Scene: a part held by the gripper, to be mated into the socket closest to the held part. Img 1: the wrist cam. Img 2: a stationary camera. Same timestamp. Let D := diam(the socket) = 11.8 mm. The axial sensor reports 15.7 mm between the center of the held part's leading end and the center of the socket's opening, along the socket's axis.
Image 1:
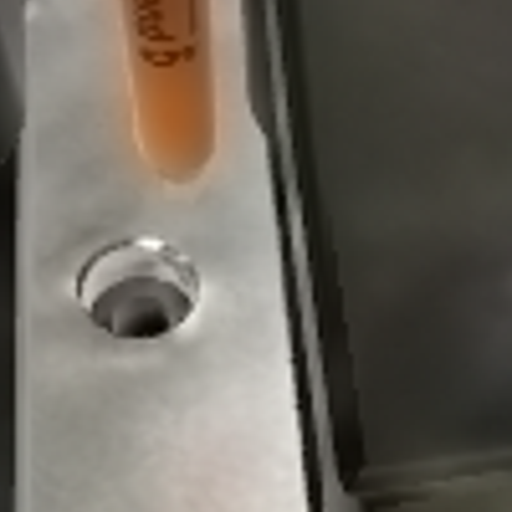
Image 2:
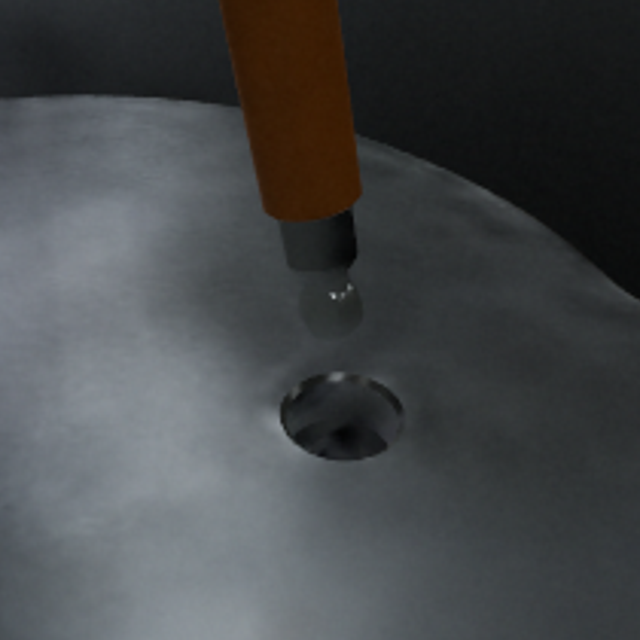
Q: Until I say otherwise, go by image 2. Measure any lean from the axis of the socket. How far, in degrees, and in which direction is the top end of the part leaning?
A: 12° to the left
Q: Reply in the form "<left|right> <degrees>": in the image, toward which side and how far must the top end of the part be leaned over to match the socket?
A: right 12
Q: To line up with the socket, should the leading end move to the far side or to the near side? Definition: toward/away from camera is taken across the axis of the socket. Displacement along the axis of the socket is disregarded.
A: Far side
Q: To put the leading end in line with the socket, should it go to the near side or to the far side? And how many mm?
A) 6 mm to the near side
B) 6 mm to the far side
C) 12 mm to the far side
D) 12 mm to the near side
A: B
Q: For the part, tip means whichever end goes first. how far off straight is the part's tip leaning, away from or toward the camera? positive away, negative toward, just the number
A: -8°
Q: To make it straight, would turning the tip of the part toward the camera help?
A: No
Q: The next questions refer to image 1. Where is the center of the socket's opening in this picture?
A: (137, 287)
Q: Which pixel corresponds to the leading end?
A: (181, 183)
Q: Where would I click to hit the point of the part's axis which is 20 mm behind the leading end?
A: (173, 98)
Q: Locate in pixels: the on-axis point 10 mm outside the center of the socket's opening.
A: (131, 233)
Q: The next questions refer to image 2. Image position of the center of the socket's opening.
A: (342, 415)
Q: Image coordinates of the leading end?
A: (334, 329)
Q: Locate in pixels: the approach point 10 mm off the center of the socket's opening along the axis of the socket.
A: (349, 340)
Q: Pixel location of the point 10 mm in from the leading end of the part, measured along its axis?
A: (315, 218)
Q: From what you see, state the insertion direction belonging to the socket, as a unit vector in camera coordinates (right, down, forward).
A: [-0.03, 0.67, 0.74]
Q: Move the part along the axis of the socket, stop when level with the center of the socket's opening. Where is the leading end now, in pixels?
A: (325, 453)
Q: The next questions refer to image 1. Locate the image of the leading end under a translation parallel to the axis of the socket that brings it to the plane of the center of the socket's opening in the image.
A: (188, 271)
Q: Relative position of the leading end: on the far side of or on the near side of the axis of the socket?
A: Far side
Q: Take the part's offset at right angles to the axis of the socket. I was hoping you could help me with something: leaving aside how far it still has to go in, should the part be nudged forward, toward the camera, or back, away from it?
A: forward
